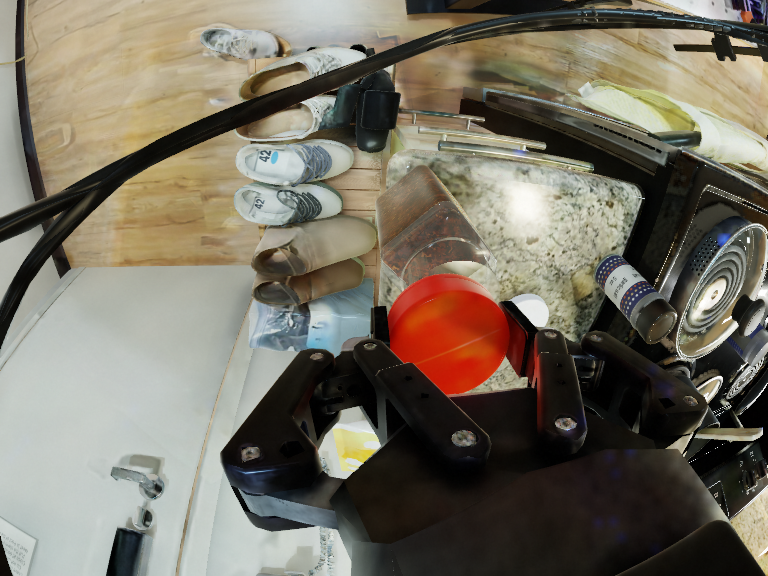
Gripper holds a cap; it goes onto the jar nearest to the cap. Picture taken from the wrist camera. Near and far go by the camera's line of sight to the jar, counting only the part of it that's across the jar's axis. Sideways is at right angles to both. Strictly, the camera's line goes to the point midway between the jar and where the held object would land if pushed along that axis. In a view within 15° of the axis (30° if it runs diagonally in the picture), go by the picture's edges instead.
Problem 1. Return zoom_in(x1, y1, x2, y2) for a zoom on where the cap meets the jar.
zoom_in(350, 210, 580, 440)
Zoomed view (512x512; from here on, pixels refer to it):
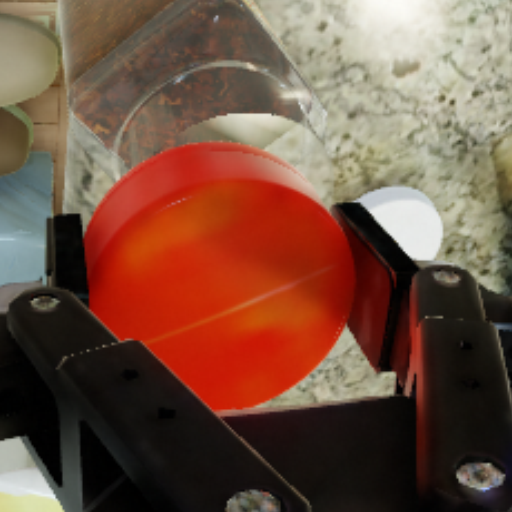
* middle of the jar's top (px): (233, 204)
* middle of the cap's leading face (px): (207, 258)
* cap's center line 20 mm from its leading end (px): (224, 305)
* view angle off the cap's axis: 29.9°
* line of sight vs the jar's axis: 40.3°
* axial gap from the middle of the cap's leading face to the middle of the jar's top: 14 mm
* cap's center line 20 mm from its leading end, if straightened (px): (226, 323)
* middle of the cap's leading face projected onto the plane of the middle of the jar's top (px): (195, 219)
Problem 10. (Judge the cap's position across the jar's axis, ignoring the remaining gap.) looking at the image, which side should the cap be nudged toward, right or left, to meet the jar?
right
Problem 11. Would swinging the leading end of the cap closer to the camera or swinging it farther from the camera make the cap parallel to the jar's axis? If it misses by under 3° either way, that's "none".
closer
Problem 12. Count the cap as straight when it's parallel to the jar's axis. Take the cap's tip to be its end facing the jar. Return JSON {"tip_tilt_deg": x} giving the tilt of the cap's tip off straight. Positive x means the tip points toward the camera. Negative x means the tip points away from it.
{"tip_tilt_deg": -13.4}
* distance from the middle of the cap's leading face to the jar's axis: 10 mm
